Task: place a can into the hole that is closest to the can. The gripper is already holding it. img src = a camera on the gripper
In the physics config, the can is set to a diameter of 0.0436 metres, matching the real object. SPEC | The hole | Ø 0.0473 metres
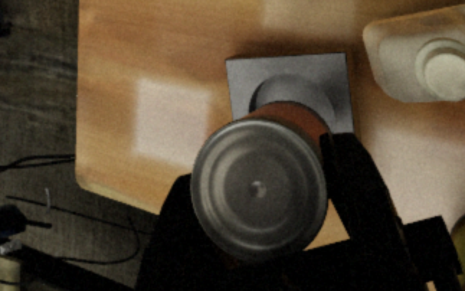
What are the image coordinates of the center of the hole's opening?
(290,118)
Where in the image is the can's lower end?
(285,149)
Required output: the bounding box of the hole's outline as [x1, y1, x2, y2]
[248, 73, 334, 162]
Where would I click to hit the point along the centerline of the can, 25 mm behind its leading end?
(276,163)
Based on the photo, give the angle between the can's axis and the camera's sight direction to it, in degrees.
14.2
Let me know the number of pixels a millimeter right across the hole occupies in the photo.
1.8
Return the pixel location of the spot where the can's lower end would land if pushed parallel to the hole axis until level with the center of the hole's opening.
(306,123)
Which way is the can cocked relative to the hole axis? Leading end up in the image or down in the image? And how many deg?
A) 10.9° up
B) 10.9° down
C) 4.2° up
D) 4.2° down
B
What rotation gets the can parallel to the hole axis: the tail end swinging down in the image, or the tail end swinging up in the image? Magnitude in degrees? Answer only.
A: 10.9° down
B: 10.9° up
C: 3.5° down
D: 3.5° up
A
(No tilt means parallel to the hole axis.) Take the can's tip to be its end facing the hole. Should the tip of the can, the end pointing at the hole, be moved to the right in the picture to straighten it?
Yes
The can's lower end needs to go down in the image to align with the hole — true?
no
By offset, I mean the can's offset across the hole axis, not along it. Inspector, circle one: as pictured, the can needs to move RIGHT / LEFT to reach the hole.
Left
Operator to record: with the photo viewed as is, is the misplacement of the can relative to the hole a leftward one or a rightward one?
Rightward
